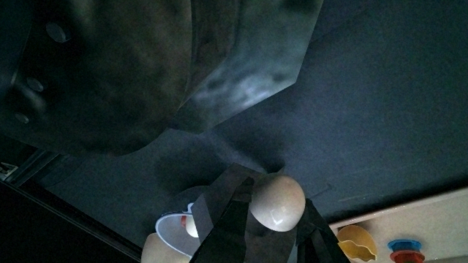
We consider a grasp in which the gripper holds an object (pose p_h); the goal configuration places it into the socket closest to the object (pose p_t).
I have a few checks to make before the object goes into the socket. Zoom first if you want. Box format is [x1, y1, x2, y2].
[200, 150, 310, 260]
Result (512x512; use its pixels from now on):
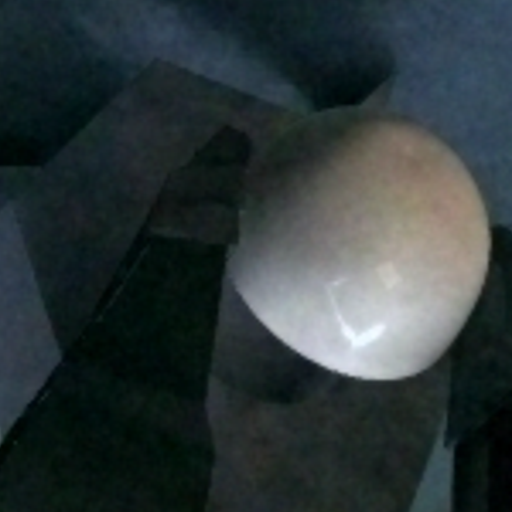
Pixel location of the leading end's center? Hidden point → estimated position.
(338, 261)
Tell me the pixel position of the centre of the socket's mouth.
(257, 281)
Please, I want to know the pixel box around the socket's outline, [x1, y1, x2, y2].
[153, 175, 354, 404]
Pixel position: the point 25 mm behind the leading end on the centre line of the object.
(406, 163)
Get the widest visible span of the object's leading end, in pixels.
266 px
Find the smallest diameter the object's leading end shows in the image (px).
187 px
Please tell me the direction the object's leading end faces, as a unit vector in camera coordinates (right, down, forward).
[-0.28, 0.76, 0.59]
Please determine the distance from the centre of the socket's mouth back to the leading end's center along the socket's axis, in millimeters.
19 mm
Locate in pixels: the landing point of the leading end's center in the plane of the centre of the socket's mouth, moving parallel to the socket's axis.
(272, 308)
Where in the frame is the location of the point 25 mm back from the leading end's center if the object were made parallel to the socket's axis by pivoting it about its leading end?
(440, 189)
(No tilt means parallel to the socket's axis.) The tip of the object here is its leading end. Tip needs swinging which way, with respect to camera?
Toward the camera.
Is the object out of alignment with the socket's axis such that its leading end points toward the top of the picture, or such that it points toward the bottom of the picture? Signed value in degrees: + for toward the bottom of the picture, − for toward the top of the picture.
13
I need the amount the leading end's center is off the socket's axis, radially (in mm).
5 mm
